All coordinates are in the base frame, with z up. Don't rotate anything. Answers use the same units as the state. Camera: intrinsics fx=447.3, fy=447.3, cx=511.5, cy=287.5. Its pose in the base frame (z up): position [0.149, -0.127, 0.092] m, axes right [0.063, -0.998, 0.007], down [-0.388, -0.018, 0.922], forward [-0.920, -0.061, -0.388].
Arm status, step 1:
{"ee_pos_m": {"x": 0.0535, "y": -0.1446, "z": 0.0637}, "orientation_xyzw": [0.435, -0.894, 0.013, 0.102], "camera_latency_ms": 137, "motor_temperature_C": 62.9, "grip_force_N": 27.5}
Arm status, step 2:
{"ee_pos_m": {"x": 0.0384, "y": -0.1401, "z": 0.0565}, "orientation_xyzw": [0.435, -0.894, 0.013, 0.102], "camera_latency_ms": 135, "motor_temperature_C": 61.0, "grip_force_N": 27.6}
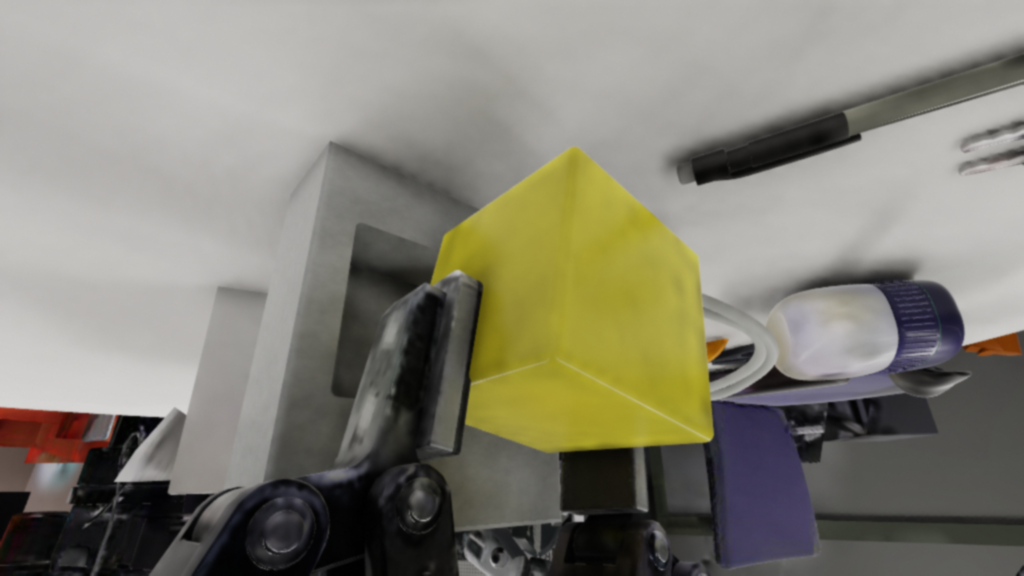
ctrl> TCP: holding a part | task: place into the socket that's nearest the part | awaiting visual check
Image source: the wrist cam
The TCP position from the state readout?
{"x": 0.0384, "y": -0.1401, "z": 0.0565}
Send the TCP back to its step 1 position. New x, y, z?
{"x": 0.0535, "y": -0.1446, "z": 0.0637}
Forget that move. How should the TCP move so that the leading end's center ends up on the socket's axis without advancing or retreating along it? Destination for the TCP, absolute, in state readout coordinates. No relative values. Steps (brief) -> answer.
Now at {"x": 0.0384, "y": -0.1401, "z": 0.0565}
Move by {"x": 0.0071, "y": 0.0091, "z": -0.0090}
x: 0.0384 + 0.0071 = 0.0455
y: -0.1401 + 0.0091 = -0.1310
z: 0.0565 - 0.0090 = 0.0475
Answer: {"x": 0.0455, "y": -0.1310, "z": 0.0475}
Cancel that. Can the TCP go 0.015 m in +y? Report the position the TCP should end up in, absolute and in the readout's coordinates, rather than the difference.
{"x": 0.0384, "y": -0.1251, "z": 0.0565}
